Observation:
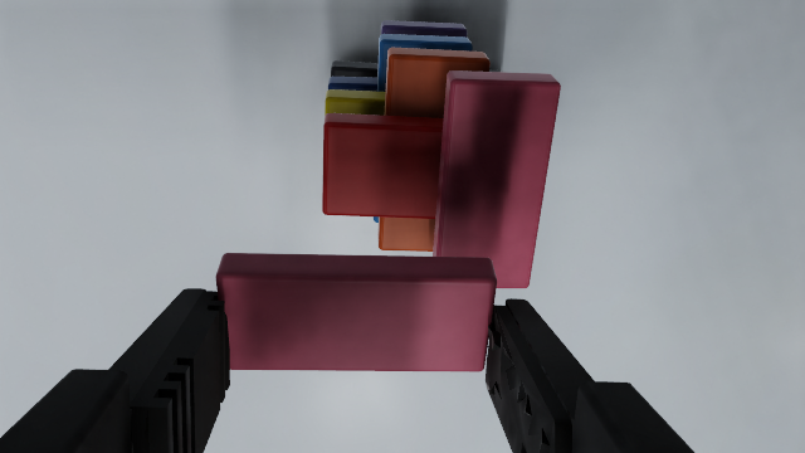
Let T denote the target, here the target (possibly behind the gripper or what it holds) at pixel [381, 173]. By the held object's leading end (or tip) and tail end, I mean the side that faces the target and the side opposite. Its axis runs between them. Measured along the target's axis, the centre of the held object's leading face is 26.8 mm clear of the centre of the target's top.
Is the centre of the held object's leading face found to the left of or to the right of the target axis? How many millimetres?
5.0 mm left
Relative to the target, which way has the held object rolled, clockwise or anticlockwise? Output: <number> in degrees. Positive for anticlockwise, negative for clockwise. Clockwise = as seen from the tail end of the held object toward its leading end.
2
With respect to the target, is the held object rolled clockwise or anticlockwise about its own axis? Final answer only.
anticlockwise
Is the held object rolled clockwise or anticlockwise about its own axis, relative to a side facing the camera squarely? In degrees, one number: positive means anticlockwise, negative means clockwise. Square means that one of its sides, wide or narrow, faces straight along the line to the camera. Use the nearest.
0
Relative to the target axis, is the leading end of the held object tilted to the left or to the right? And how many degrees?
1° right
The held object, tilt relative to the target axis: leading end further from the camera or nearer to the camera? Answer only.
nearer
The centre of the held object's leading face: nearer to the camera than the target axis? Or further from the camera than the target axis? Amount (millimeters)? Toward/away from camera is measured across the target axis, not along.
11.2 mm further
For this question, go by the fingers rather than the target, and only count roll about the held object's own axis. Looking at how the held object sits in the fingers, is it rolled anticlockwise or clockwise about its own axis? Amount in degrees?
1° anticlockwise
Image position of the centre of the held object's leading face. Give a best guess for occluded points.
(357, 301)
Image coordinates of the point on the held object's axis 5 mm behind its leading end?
(357, 320)
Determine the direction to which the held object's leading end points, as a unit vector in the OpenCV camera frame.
[-0.04, -0.53, 0.85]
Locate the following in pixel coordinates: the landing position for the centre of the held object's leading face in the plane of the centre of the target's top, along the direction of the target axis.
(357, 225)
